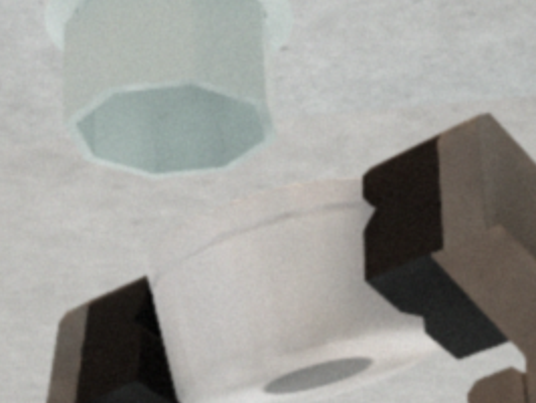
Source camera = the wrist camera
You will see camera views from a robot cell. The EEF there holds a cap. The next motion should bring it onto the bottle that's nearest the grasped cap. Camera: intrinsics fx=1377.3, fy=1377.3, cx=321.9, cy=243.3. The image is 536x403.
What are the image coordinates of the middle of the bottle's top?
(173, 132)
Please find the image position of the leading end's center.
(279, 232)
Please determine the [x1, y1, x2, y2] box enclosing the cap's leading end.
[144, 175, 410, 282]
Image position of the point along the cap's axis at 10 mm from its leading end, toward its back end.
(301, 314)
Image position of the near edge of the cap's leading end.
(285, 184)
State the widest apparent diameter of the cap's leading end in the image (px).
275
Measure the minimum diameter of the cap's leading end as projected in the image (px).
83
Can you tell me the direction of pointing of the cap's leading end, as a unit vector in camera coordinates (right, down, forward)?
[-0.26, -0.92, 0.29]
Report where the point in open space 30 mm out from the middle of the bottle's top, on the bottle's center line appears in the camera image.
(178, 367)
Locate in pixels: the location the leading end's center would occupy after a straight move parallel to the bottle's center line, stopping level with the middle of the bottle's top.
(272, 115)
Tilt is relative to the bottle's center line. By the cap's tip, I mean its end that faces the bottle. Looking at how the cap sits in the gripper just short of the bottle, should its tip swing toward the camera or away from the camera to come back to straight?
Its tip should swing 5° away from the camera.
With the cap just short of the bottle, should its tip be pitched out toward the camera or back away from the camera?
Back away from the camera
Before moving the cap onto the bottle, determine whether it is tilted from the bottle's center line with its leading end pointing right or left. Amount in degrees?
12° left
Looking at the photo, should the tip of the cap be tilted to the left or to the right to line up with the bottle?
To the right.
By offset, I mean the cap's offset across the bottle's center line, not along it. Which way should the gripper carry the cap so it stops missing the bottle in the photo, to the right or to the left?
It should carry it to the left.
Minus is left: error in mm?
12 mm
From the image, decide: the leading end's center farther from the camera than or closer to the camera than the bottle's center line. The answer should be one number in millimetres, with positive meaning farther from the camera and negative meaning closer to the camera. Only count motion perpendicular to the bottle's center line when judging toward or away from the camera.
-4
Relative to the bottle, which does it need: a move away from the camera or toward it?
away
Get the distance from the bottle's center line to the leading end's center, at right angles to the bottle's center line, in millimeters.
13
